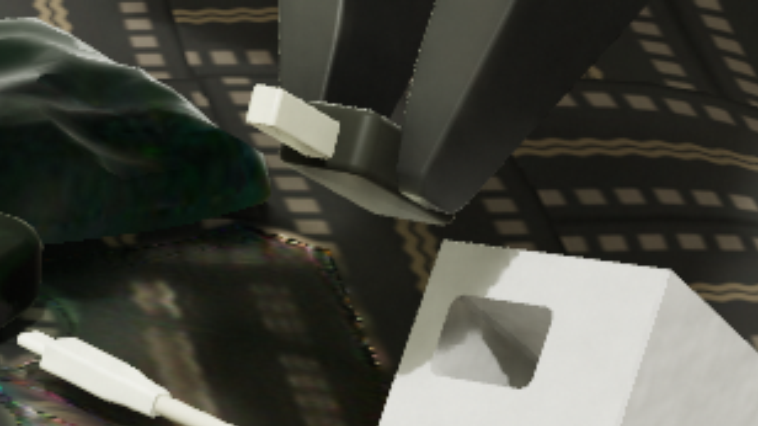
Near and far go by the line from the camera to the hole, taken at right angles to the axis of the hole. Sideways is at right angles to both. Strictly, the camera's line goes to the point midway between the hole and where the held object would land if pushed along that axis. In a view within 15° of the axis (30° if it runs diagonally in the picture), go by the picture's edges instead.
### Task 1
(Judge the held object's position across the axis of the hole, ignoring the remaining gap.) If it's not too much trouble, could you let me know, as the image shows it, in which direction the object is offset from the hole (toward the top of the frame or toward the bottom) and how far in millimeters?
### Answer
Toward the top of the frame, 7.9 mm

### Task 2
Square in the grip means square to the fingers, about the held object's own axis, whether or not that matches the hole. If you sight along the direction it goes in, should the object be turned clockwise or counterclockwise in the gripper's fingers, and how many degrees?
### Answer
Clockwise, 4 degrees

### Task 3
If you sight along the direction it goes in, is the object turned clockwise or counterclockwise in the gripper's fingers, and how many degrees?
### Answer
Counterclockwise, 4 degrees

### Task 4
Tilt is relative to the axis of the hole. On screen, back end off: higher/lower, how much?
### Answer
Lower, 5°

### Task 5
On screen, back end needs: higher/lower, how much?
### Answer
Higher, 5°

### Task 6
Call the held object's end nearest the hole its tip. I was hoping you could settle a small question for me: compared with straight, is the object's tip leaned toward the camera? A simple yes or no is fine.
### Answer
No

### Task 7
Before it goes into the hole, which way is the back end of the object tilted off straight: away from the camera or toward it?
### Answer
The back end is tilted 11° toward the camera.

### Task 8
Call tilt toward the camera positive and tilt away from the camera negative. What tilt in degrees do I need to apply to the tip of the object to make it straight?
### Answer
+11°
